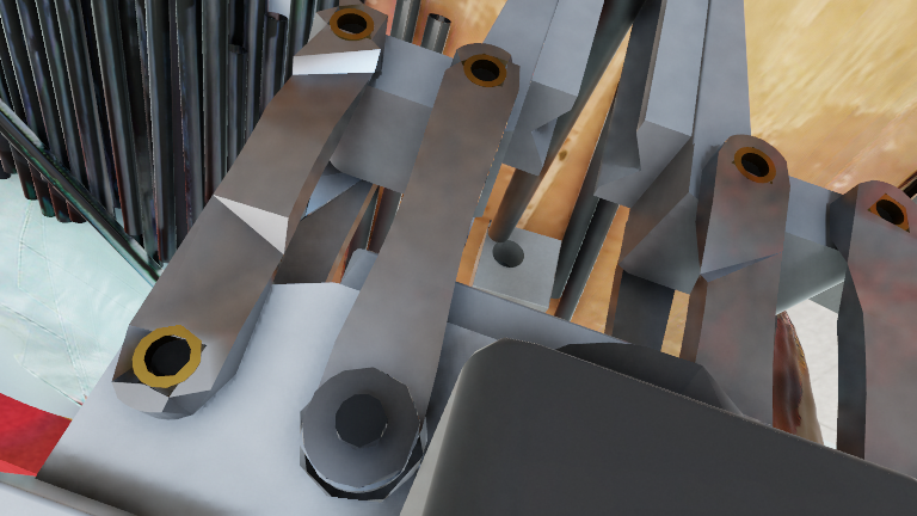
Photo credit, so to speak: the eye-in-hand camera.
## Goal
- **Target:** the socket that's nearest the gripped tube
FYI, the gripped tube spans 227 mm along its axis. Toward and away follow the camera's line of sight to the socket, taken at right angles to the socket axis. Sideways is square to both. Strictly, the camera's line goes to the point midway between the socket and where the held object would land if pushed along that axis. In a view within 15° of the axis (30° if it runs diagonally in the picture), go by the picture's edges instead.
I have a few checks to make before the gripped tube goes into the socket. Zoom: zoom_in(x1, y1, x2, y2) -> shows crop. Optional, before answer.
zoom_in(450, 180, 570, 300)
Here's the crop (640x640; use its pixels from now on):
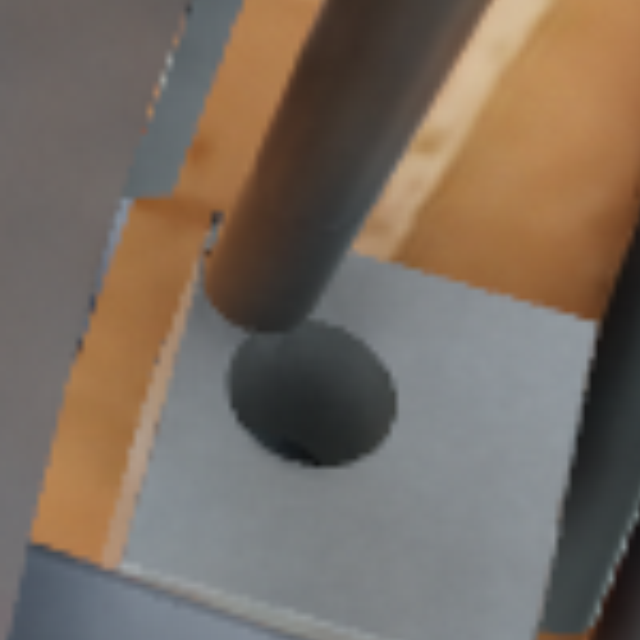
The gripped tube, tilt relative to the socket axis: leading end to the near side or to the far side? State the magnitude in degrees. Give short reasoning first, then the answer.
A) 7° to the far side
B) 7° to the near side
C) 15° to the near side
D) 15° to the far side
Leading end at (261, 283)
50 mm back along its center line: (370, 67)
If it were straight, that would be at (381, 2)
The difference has a component of 61.7 px to the near side
At about 10.46 px/mm, that's 61.7 / 10.46 = 5.9 mm
Its rear end leans asin(5.9 / 50) = 7° that way, so its leading end points to the far side
Answer: A
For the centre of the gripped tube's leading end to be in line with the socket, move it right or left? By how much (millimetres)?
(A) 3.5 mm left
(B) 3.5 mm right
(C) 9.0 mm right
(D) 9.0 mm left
C
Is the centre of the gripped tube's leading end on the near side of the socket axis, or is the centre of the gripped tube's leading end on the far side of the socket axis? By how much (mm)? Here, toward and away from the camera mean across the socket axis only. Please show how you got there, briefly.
Leading end at (261, 283), socket at (312, 392)
Gap along the axis ≈ 10.9 mm
Pushed straight in, it lands at (240, 333)
Its miss has a component of 23.9 px to the far side
Scale that way ≈ 8.89 px/mm
Offset = 23.9 / 8.89 = 2.7 mm
Answer: far side, 2.7 mm
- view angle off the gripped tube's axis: 23°
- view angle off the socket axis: 28°
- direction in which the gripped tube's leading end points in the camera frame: [-0.10, 0.30, 0.95]
